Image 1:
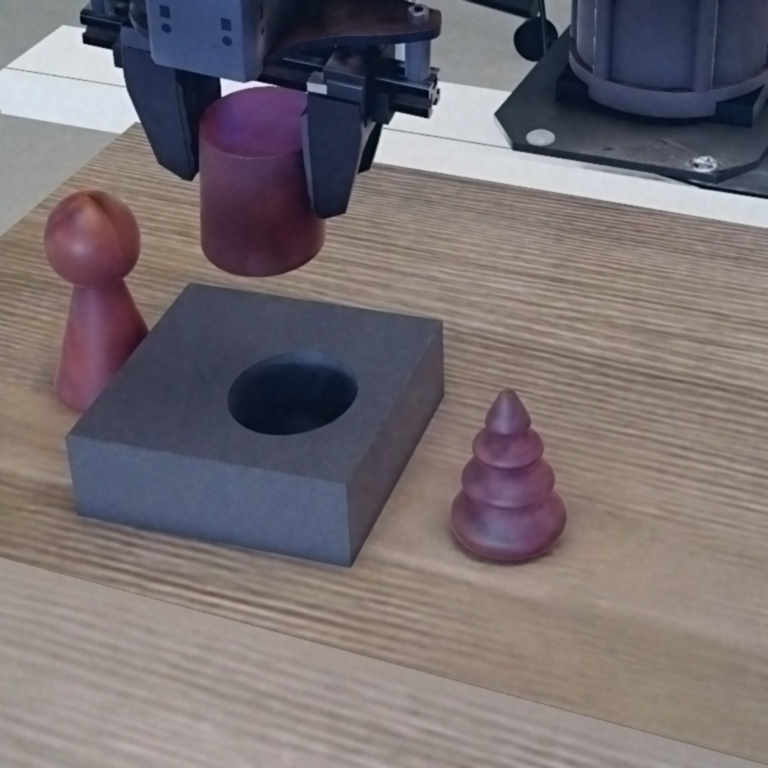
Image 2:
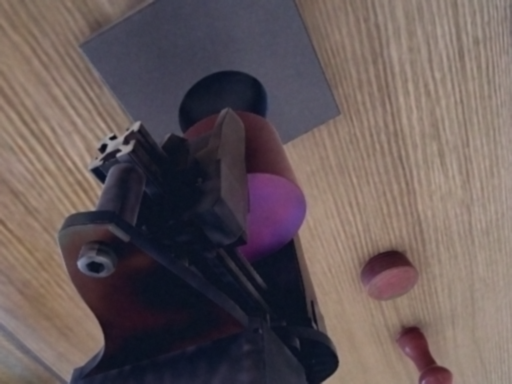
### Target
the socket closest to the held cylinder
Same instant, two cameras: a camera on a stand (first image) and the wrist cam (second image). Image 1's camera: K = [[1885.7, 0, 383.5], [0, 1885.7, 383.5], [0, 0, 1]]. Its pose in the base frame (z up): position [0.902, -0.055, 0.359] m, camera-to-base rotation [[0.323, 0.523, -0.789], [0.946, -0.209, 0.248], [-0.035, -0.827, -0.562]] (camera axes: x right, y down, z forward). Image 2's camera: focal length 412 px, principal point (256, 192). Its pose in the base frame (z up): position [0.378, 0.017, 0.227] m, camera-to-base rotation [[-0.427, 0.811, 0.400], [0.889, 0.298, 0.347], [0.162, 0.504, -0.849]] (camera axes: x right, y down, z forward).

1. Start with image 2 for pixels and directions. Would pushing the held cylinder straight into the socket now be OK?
Not yet. Tilt the held cylinder's tail end 6° toward the viewer, pivoting on its leading end. Shift the held cylinder 3.8 mm to the right and 3.7 mm away from the viewer. Then guide it straight in.
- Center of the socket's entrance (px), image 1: (293, 391)
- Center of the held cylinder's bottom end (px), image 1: (263, 239)
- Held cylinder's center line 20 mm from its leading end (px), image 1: (264, 180)
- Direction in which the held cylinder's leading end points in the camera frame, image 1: [-0.05, 0.79, 0.60]
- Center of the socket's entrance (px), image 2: (224, 112)
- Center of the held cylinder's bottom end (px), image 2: (226, 155)
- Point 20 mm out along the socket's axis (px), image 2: (228, 127)
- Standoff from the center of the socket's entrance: 55.0 mm
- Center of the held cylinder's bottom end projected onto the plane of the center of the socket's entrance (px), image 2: (215, 107)
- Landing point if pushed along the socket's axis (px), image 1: (276, 394)
